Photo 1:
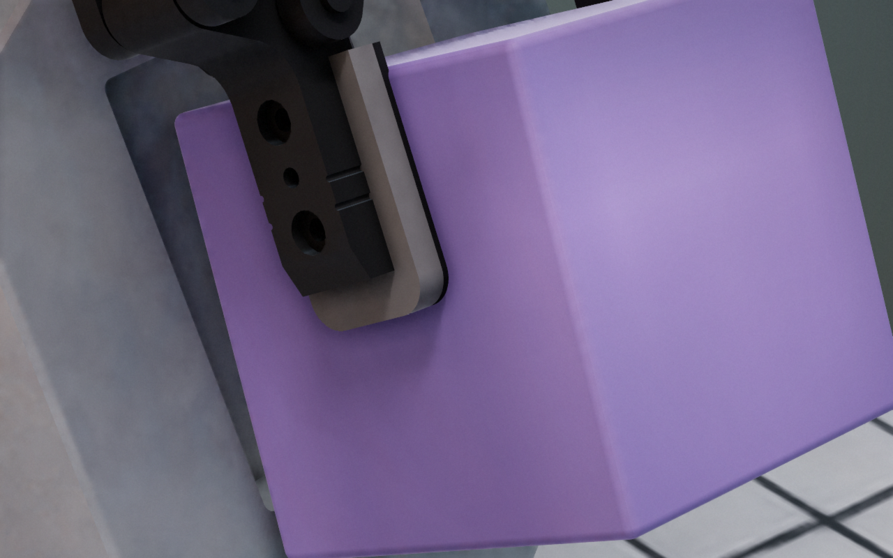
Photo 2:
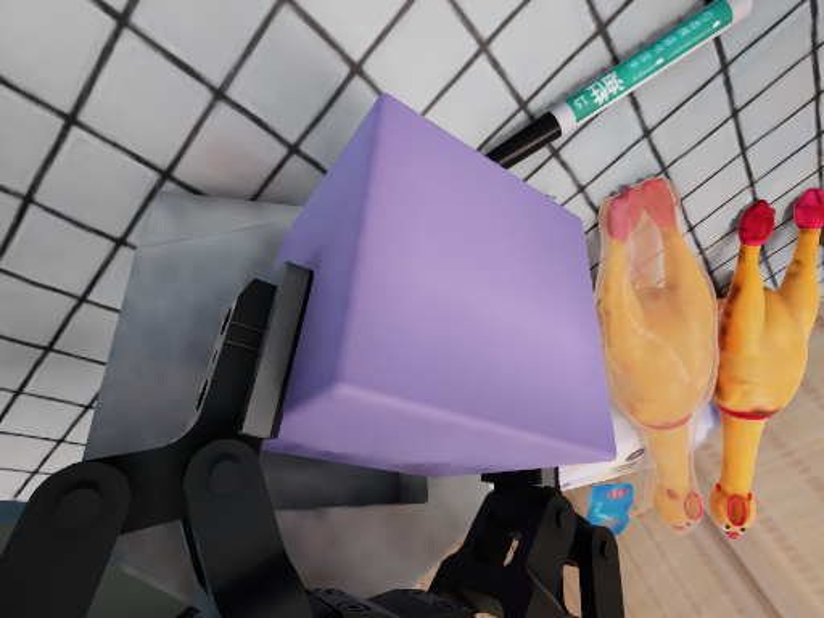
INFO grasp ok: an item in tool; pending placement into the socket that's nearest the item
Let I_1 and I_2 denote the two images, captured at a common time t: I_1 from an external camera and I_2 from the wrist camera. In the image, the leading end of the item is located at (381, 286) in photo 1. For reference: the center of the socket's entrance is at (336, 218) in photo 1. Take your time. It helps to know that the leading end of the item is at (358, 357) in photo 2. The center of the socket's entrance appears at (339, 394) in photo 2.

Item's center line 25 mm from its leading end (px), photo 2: (396, 335)
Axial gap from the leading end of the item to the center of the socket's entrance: 0.8 cm
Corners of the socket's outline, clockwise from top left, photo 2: (243, 278), (419, 317), (428, 503), (211, 516)
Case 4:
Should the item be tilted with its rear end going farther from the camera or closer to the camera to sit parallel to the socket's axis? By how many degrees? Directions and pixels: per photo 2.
0°
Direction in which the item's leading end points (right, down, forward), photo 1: [-0.72, 0.11, 0.68]
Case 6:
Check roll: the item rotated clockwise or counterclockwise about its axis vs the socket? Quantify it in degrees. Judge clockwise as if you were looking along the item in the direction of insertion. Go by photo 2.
8° clockwise
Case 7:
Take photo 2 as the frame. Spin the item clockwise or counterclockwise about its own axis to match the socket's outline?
Counterclockwise
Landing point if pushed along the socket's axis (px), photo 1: (348, 292)
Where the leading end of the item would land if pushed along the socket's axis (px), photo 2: (348, 363)
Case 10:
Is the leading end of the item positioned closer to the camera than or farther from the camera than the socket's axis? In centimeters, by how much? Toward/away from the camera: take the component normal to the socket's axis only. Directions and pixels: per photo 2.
0.9 cm farther
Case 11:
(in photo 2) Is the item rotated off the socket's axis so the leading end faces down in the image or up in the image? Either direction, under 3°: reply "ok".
ok
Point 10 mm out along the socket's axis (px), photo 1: (379, 210)
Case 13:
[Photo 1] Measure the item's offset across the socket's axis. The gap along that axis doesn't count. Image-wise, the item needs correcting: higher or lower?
Higher
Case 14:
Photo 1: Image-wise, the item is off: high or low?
Low
